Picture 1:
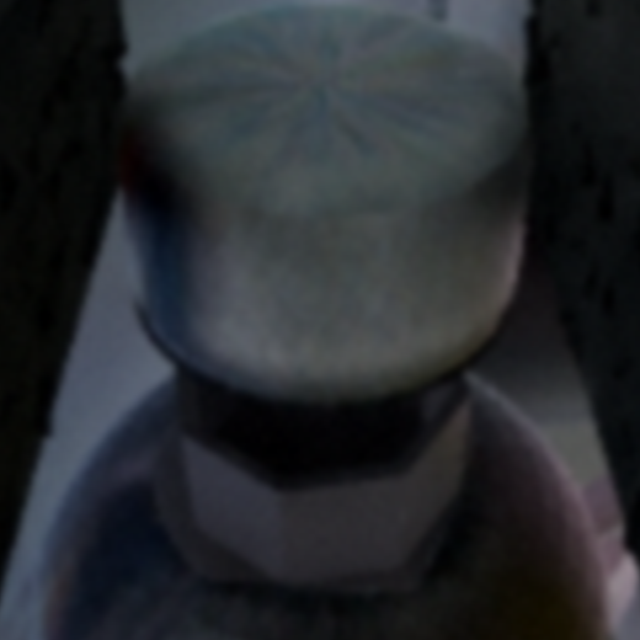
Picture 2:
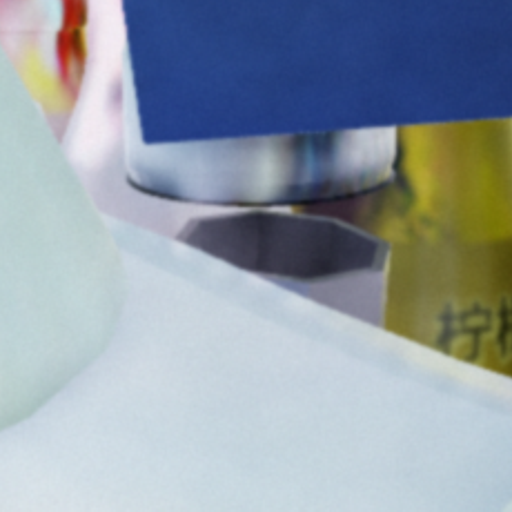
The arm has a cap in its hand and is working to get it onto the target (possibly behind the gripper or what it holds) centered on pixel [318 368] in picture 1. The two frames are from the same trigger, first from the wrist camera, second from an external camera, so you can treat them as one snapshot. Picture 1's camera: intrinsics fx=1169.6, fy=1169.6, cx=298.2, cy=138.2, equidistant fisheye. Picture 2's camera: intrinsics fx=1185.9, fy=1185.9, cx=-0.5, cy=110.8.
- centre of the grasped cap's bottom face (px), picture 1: (322, 273)
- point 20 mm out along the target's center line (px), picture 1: (314, 194)
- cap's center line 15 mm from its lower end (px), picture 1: (323, 122)
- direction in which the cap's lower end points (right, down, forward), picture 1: [0.01, 0.83, 0.55]
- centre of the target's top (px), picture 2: (280, 242)
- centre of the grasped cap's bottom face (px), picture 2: (257, 173)
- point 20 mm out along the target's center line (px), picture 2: (290, 82)
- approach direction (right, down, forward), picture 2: [0.00, 0.97, 0.23]
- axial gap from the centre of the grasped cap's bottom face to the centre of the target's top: 8.2 mm
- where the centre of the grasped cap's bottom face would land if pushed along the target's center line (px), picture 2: (253, 236)
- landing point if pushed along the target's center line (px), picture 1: (323, 337)
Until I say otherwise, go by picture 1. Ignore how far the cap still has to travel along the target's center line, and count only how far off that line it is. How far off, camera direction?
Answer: 3.6 mm too far from the camera.
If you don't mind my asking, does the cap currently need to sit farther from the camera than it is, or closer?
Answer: closer
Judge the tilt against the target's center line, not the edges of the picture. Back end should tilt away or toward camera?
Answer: toward
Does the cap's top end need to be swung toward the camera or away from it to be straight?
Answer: The top end needs to be swung toward the camera.
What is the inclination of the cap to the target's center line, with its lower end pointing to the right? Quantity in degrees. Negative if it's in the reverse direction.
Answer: -1.0
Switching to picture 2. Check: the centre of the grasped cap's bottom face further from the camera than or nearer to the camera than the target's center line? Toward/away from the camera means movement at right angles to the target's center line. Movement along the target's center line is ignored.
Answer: further
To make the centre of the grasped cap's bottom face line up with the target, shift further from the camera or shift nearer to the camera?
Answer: nearer
